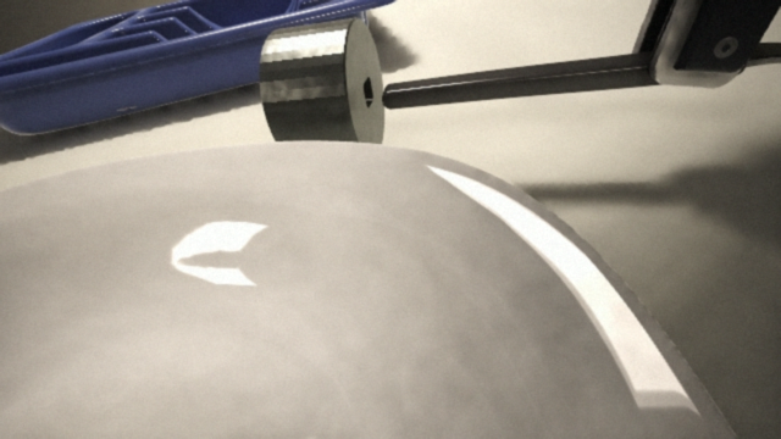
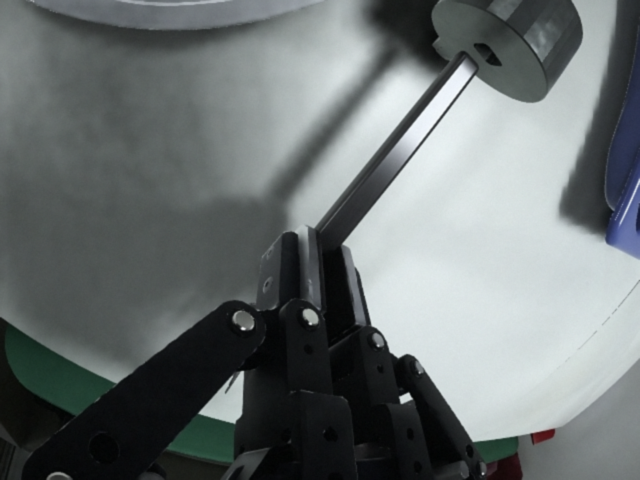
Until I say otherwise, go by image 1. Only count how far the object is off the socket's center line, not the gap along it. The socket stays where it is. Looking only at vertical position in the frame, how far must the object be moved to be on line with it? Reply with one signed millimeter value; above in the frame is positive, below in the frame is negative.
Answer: +2.2 mm
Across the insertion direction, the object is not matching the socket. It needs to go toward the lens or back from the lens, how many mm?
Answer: Back from the lens, 3.4 mm.
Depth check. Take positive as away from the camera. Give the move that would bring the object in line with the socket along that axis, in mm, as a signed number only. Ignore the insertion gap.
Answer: +3.4
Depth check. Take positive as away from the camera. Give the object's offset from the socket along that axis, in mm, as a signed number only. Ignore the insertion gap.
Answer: -3.4
